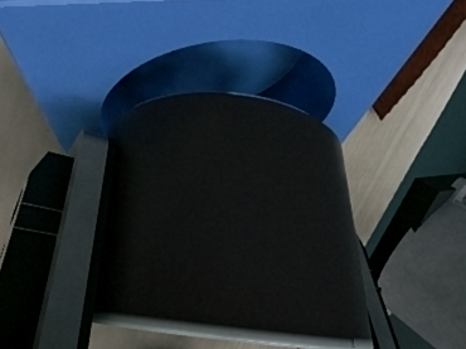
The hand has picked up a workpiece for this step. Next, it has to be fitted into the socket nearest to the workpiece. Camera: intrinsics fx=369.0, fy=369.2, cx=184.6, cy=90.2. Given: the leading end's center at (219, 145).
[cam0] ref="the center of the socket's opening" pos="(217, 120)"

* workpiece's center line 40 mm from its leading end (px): (209, 330)
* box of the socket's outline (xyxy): [100, 39, 335, 169]
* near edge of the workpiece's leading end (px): (208, 87)
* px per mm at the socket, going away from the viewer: 1.9
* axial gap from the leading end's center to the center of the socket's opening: 7 mm
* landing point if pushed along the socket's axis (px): (215, 120)
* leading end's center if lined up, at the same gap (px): (221, 144)
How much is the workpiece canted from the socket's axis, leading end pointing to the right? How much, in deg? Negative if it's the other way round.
11
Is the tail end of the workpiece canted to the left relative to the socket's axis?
yes
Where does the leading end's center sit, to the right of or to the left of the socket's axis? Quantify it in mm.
0 mm
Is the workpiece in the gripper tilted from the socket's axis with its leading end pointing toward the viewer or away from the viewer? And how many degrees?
toward, 3°
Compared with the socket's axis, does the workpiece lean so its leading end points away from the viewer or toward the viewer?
toward
